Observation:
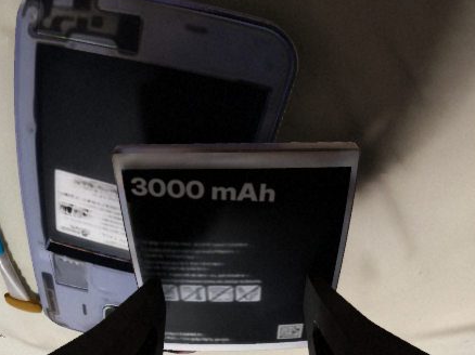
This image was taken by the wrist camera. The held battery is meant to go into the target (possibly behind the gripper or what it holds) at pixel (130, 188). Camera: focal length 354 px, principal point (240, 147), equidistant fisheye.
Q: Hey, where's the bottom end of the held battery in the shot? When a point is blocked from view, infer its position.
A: (237, 264)
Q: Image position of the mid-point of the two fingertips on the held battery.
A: (234, 292)
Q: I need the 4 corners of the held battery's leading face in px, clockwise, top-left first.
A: (115, 144), (355, 141), (320, 336), (155, 339)
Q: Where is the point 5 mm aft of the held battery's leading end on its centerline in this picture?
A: (237, 275)
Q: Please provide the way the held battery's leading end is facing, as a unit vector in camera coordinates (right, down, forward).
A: [-0.02, -0.37, 0.93]
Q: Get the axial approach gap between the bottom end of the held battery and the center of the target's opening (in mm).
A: 12 mm
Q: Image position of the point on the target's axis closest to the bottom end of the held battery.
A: (120, 212)
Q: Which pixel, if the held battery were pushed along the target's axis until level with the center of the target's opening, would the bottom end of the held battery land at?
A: (237, 238)
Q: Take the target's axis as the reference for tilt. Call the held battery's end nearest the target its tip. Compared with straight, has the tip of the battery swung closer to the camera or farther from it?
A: farther
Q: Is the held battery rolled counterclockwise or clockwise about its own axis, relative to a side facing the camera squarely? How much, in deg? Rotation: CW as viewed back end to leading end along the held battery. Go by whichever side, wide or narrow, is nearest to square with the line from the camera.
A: 0 degrees
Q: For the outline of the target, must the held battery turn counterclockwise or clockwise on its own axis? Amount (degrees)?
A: Clockwise, 15 degrees
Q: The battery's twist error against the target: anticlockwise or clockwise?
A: The twist error is anticlockwise.
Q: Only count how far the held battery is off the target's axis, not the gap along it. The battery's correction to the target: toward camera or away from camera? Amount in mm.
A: Toward camera, 12 mm.
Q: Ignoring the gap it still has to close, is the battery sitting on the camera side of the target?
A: No
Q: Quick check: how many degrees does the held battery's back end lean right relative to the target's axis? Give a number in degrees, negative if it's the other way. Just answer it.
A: -1
